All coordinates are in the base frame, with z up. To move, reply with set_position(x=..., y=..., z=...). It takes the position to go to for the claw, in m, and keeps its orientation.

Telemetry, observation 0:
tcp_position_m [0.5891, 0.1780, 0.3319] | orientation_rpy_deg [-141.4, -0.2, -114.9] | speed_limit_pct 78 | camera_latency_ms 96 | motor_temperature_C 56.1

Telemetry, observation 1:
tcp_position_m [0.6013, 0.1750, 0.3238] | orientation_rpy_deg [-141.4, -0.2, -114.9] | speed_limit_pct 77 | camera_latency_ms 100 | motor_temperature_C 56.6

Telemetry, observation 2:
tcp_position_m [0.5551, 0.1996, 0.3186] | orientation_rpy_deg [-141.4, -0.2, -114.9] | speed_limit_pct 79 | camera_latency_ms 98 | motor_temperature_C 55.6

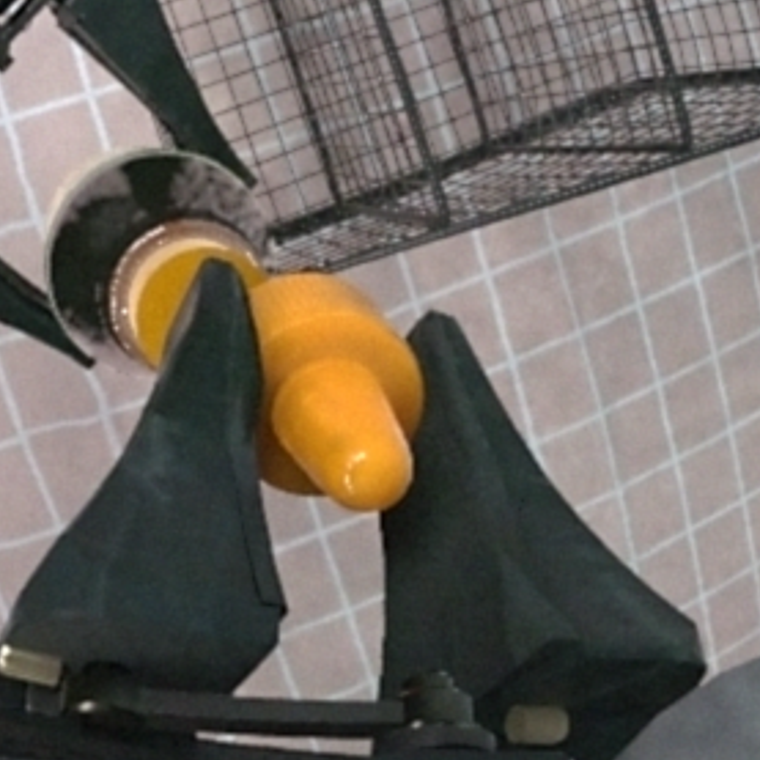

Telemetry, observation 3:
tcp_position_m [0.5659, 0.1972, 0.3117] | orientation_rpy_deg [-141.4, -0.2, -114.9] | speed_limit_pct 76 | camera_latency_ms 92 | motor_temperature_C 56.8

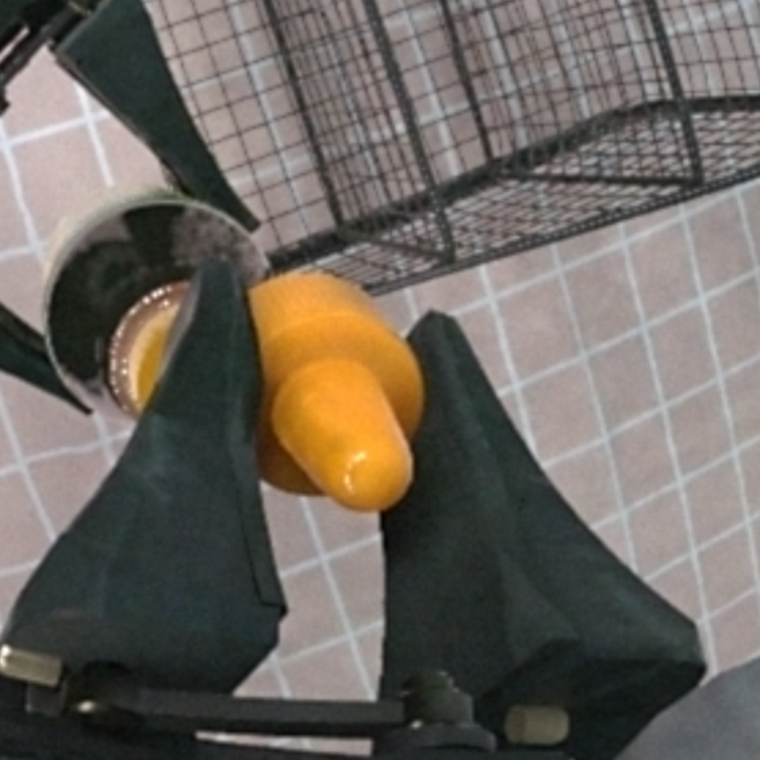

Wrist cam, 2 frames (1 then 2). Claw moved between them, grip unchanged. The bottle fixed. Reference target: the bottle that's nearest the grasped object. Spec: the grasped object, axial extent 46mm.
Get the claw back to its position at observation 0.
set_position(x=0.5891, y=0.1780, z=0.3319)
